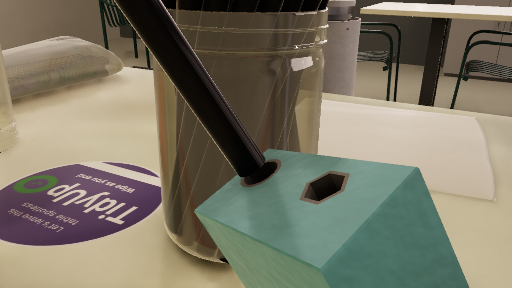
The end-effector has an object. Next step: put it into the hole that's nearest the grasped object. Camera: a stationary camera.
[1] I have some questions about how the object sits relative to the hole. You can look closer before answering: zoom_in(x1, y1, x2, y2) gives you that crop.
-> zoom_in(170, 50, 320, 200)
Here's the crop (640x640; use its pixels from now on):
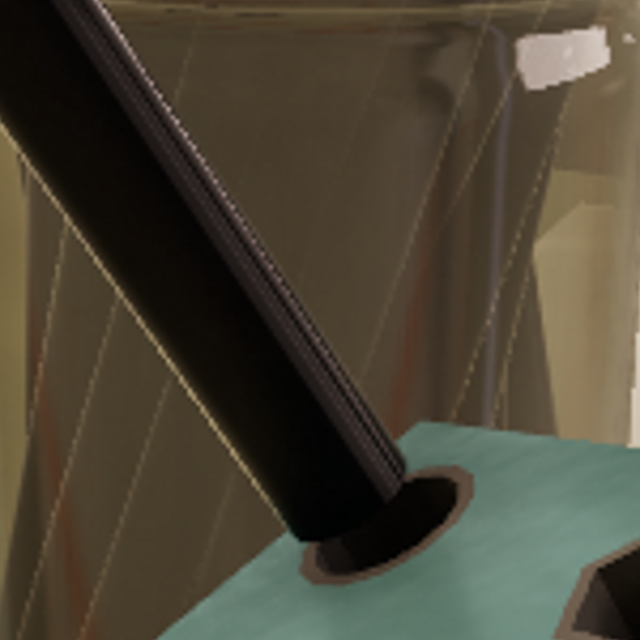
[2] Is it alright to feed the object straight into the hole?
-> Not yet. Swing the object's tail end 4 degrees right and 3 degrees farther from the camera, pivoting on its leading end. Move the object 1.6 mm right and 1.5 mm closer to the camera. Then push it straight in.
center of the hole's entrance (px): (386, 524)
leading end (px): (348, 496)
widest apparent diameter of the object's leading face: 137 px
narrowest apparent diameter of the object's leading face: 57 px
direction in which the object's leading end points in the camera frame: [0.51, 0.77, 0.39]
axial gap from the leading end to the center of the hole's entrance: 3.2 mm
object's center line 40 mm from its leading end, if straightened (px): (101, 76)
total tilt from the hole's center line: 4 degrees
